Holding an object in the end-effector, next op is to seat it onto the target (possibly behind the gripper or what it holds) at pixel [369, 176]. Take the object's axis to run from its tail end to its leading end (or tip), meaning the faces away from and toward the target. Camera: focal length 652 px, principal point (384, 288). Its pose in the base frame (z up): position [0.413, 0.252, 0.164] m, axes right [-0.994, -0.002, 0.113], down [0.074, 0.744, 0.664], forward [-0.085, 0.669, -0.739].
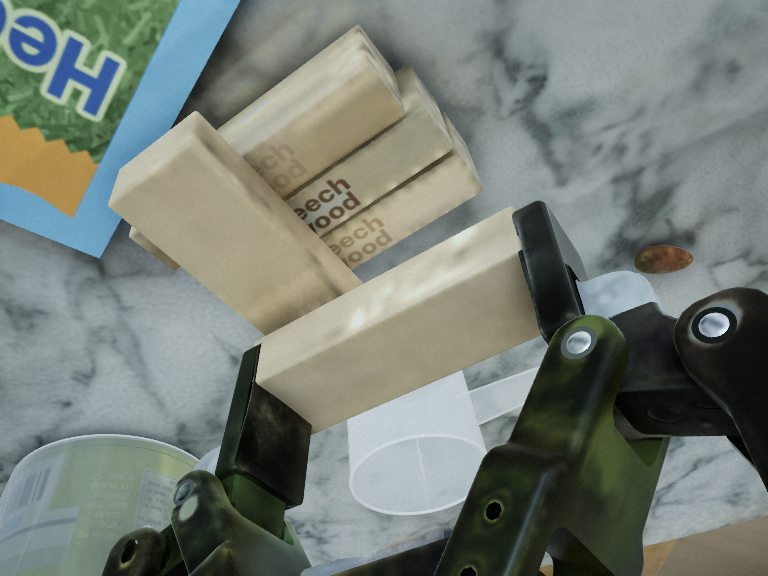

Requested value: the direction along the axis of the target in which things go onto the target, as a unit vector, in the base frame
[0.00, 0.00, -1.00]
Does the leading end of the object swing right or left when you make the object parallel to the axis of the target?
Left
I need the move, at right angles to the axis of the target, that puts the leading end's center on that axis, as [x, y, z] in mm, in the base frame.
[5.0, -23.9, 0.0]
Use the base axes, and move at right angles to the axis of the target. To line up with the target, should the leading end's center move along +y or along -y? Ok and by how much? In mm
-y, 24 mm
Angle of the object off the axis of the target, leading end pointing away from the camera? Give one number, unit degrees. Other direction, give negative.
-0.4
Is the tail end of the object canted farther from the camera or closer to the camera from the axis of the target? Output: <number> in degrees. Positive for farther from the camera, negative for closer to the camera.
+0.4
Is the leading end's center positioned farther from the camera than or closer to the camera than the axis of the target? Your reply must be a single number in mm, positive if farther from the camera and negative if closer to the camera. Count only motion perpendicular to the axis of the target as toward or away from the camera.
+24
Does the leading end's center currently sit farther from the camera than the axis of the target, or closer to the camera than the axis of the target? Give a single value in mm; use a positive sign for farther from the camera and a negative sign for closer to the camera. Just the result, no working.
+24
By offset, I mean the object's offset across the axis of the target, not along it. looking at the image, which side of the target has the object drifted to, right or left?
right
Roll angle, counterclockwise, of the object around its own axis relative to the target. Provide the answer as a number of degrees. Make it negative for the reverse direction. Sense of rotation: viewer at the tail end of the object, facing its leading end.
+0.9
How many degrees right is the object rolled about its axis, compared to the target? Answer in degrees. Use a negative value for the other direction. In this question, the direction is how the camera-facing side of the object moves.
-0.9
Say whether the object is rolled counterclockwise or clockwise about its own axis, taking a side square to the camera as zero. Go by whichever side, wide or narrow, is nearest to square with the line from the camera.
Counterclockwise
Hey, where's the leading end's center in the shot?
(399, 309)
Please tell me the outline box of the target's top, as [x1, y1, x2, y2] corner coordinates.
[284, 105, 456, 238]
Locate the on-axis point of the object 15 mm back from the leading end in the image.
(400, 356)
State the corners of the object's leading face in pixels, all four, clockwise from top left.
(252, 341), (511, 203), (562, 274), (315, 390)
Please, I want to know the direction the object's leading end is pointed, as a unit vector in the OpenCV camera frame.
[0.01, -0.69, 0.73]
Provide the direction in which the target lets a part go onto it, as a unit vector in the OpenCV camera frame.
[-0.11, -0.66, 0.74]
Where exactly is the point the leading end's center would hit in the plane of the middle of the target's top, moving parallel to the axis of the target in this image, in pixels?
(388, 250)
